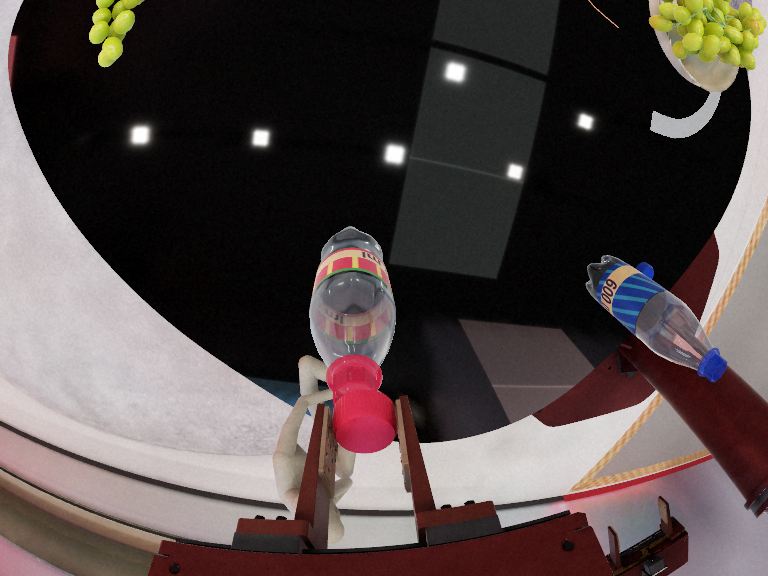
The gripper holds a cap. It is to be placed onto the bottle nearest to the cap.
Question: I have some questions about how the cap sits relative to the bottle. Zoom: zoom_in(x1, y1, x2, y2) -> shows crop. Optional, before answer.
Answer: zoom_in(320, 340, 430, 450)
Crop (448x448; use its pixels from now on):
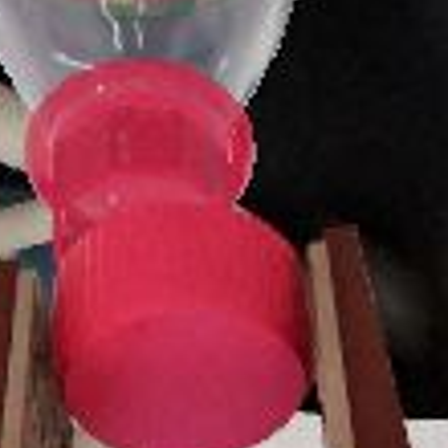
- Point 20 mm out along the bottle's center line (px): (146, 347)
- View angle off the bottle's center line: 42.8 deg
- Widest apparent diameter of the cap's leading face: 251 px
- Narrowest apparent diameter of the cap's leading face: 171 px
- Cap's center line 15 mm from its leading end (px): (185, 385)
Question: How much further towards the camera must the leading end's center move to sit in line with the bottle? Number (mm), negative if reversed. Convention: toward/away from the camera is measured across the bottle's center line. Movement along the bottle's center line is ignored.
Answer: -3.4
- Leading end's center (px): (179, 291)
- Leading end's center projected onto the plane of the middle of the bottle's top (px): (175, 215)
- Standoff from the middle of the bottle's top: 14.0 mm
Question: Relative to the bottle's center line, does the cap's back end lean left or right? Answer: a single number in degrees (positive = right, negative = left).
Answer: -0.3
